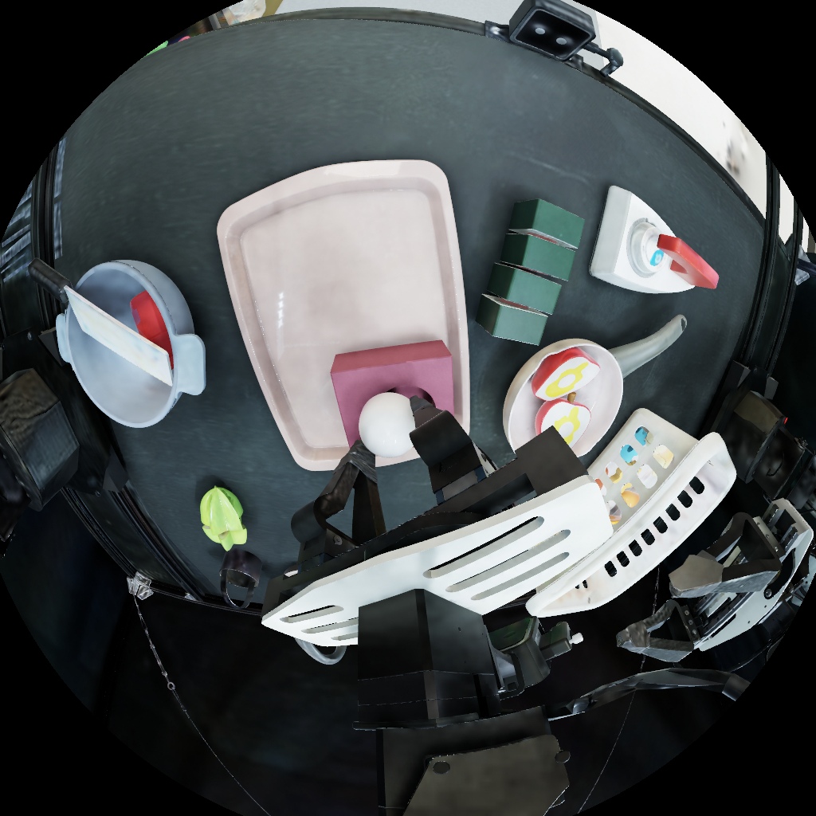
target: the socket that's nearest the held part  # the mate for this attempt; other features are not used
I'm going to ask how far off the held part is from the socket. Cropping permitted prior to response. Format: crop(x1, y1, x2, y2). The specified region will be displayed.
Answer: crop(320, 330, 470, 480)
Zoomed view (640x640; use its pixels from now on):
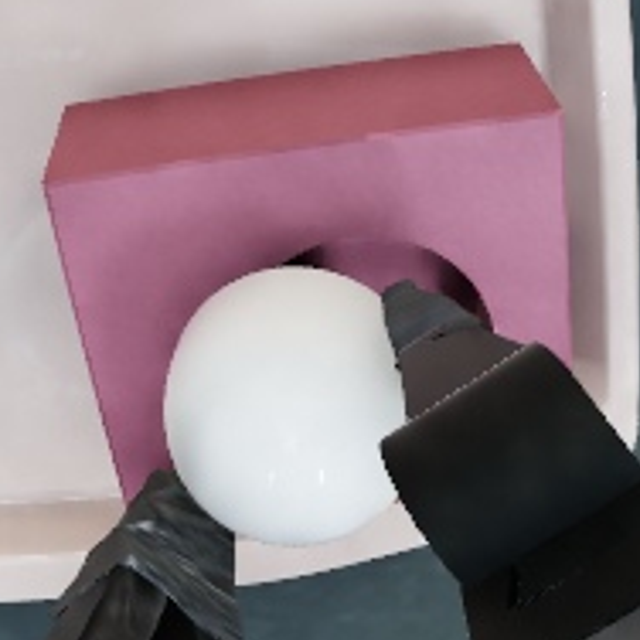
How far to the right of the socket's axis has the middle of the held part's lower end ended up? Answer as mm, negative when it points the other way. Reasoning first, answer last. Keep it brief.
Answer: Leading end at (300, 384), socket at (364, 354)
Gap along the axis ≈ 6.6 mm
Pushed straight in, it lands at (298, 360)
Its miss has a component of 67.0 px left
Scale that way ≈ 6.47 px/mm
Offset = 67.0 / 6.47 = 10.4 mm
Final answer: -10.4
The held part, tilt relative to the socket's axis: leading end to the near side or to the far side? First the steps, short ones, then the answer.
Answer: If it were straight, the held part would be seen about 34° from end-on
It's seen about 26° from end-on
Its tail end leans 34 - 26 = 8° to the near side, so its leading end points to the far side
Final answer: Far side
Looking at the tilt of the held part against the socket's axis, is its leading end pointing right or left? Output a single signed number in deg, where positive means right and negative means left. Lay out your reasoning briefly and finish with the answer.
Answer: Leading end at (300, 384)
30 mm back along its center line: (284, 484)
If it were straight, that would be at (312, 510)
The difference has a component of 23.6 px left
At about 7.66 px/mm, that's 23.6 / 7.66 = 3.1 mm
Its tail end leans asin(3.1 / 30) = 6° that way, so its leading end points right
Final answer: 6
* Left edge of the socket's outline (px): (233, 372)
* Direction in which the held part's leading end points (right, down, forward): [0.02, -0.40, 0.92]
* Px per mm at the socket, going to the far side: 5.4
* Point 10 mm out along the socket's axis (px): (371, 390)
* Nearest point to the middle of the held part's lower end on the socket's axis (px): (368, 377)
